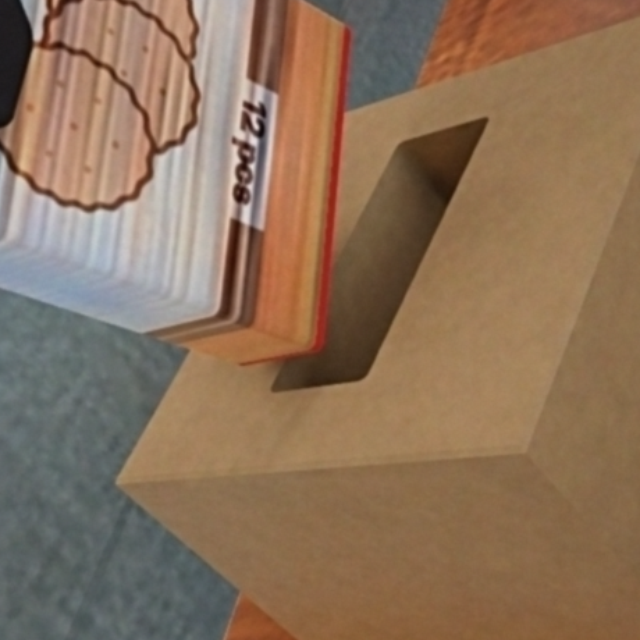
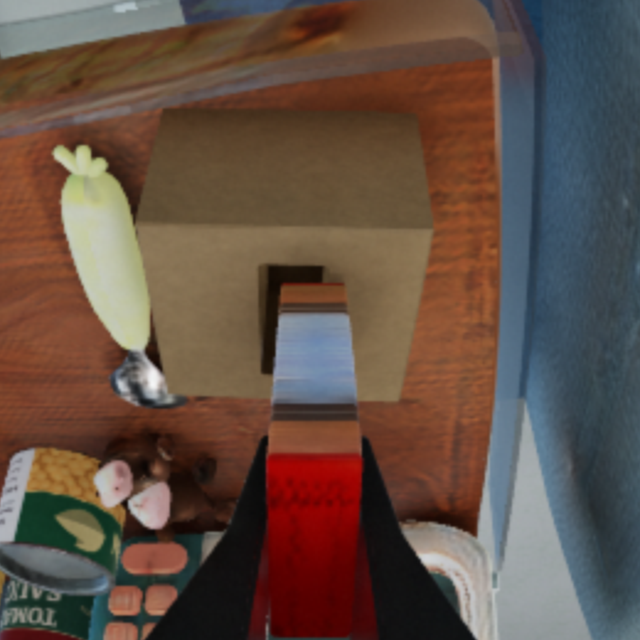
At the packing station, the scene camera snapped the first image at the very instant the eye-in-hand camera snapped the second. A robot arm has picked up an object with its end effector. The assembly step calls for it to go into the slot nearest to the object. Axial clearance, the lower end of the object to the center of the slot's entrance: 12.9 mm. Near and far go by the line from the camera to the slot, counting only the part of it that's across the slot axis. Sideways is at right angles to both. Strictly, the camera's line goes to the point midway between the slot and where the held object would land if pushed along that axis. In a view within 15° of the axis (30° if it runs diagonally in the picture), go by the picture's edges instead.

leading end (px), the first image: [299, 196]
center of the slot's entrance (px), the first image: [383, 249]
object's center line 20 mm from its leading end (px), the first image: [188, 145]
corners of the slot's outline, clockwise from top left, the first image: [398, 142], [491, 115], [365, 380], [267, 393]
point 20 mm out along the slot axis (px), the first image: [297, 150]
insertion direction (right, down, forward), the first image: [0.58, 0.64, 0.50]
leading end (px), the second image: [313, 363]
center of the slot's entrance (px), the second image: [292, 325]
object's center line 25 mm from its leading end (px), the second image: [313, 414]
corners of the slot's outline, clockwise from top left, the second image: [257, 264], [329, 265], [322, 376], [261, 374]
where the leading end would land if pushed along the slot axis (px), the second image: [313, 325]
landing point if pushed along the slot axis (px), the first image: [353, 257]
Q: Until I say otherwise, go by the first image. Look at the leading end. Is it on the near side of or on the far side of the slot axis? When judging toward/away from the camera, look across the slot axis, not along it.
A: far side
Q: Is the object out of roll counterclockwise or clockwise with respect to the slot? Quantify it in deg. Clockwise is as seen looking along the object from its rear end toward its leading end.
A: counterclockwise, 2°
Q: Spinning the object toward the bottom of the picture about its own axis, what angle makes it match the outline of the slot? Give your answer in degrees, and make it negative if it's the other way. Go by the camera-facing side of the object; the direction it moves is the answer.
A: 2
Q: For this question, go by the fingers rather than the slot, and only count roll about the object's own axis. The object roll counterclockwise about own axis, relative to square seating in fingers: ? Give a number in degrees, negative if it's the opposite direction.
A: 1
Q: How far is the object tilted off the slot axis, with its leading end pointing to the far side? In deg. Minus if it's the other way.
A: 16
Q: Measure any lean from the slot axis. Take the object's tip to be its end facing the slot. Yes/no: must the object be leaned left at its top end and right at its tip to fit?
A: no
